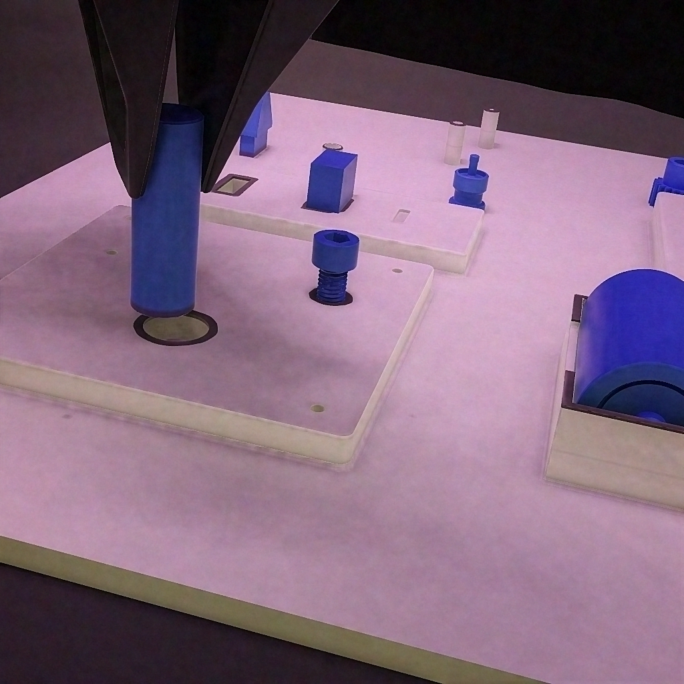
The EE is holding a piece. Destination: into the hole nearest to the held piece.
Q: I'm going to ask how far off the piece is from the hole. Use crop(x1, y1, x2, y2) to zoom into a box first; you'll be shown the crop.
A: crop(0, 60, 340, 400)
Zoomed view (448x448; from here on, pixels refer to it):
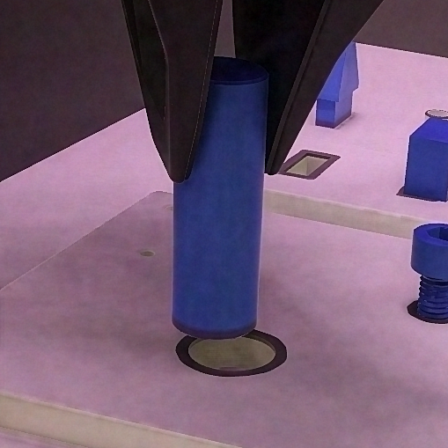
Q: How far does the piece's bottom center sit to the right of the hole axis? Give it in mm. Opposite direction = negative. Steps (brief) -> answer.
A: Bottom at (214, 322), hole at (232, 350)
Gap along the axis ≈ 8.4 mm
Pushed straight in, it lands at (213, 361)
Its miss has a component of 18.2 px to the left
Scale that way ≈ 5.16 px/mm
Offset = 18.2 / 5.16 = 3.5 mm
Answer: -3.5
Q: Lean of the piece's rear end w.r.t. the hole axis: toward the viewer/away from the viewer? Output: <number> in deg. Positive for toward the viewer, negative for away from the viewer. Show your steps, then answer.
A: If it were straight, the piece would be seen about 64° from end-on
It's seen about 63° from end-on
Its rear end leans 64 - 63 = 1° toward the viewer, so its bottom points away from the viewer
Answer: 1
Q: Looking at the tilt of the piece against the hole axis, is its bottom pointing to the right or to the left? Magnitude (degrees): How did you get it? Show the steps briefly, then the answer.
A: Bottom at (214, 322)
30 mm back along its center line: (219, 174)
If it were straight, that would be at (217, 172)
The difference has a component of 1.6 px to the right
At about 5.62 px/mm, that's 1.6 / 5.62 = 0.3 mm
Its rear end leans asin(0.3 / 30) = 1° that way, so its bottom points to the left
Answer: 1° left
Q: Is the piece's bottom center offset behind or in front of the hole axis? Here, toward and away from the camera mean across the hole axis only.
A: in front
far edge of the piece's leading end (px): (215, 303)
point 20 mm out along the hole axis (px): (234, 257)
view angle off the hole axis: 63°
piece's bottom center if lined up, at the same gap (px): (233, 312)
